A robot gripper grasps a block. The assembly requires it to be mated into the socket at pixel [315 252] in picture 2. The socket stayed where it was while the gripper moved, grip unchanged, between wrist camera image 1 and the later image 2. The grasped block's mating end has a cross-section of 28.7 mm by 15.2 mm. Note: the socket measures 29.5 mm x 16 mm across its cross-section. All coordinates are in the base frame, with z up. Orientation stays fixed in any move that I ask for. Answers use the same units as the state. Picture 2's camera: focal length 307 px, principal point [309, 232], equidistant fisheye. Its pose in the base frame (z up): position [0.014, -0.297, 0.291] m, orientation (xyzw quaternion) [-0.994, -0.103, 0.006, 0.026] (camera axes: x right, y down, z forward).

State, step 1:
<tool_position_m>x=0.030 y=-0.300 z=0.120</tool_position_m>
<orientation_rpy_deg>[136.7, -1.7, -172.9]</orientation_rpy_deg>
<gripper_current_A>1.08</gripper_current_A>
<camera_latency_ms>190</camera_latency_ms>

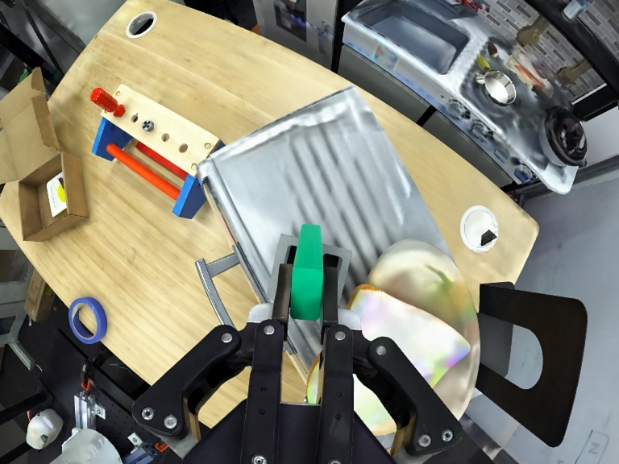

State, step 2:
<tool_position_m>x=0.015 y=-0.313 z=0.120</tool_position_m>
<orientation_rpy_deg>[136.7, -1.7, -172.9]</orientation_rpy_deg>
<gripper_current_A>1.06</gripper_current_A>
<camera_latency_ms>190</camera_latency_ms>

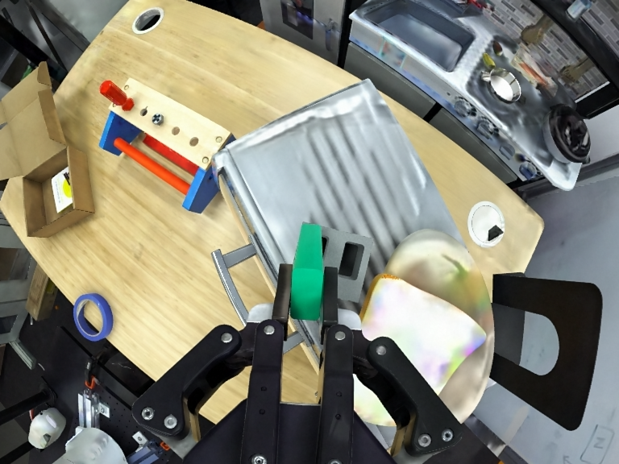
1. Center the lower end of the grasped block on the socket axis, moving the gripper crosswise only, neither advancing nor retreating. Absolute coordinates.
x=0.021 y=-0.320 z=0.120
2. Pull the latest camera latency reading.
190 ms
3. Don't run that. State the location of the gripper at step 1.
x=0.030 y=-0.300 z=0.120
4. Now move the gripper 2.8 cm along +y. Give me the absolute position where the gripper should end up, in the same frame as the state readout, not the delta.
x=0.015 y=-0.285 z=0.120
